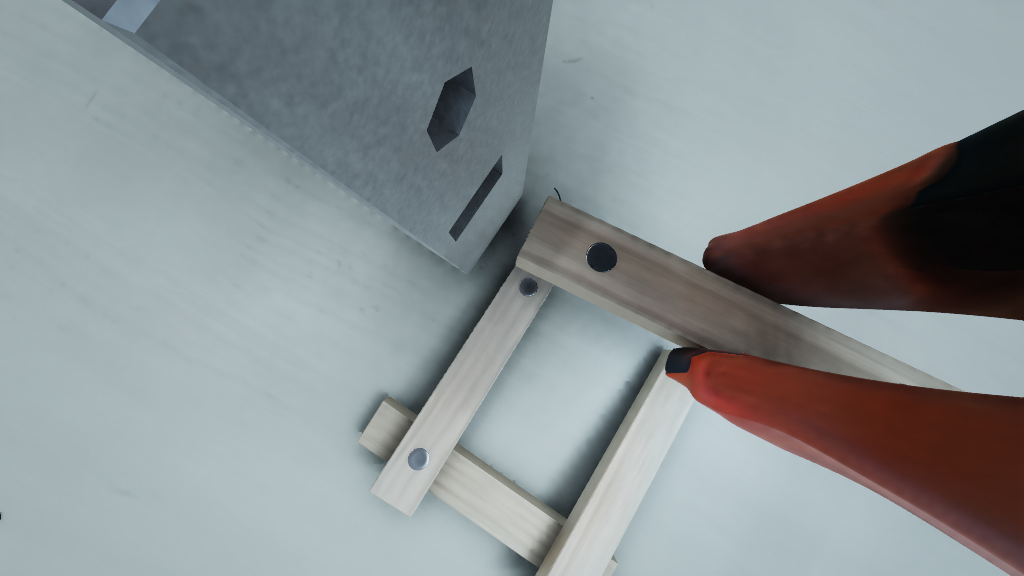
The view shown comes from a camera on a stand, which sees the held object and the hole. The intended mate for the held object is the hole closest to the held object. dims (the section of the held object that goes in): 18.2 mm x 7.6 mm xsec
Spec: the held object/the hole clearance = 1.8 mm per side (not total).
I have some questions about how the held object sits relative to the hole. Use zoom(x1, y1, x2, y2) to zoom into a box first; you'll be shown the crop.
zoom(380, 80, 760, 460)
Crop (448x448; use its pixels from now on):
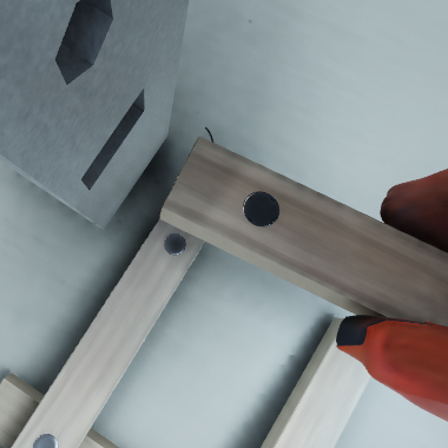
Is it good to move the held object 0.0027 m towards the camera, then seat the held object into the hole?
No. Tilt the held object's rear end 8° down in the image, pivoting on its leading end. Roll it 11° counterclockwise, as seen from its rear end. Then make that move, and push it straight in.
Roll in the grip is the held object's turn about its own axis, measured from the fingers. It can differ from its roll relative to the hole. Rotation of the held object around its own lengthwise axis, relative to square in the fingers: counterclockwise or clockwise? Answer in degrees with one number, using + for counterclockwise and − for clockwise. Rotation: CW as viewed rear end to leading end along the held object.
-2
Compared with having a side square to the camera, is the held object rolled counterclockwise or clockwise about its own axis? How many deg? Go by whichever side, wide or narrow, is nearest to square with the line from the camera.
Clockwise, 25°
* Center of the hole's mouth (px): [115, 142]
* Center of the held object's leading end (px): [178, 177]
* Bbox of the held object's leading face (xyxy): [158, 134, 199, 219]
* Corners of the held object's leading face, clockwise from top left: [199, 134], [193, 152], [158, 219], [161, 207]
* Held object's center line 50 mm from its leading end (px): [397, 282]
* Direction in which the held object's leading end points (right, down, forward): [-0.90, -0.44, 0.05]
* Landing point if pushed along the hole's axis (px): [120, 139]
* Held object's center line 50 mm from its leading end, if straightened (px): [374, 308]
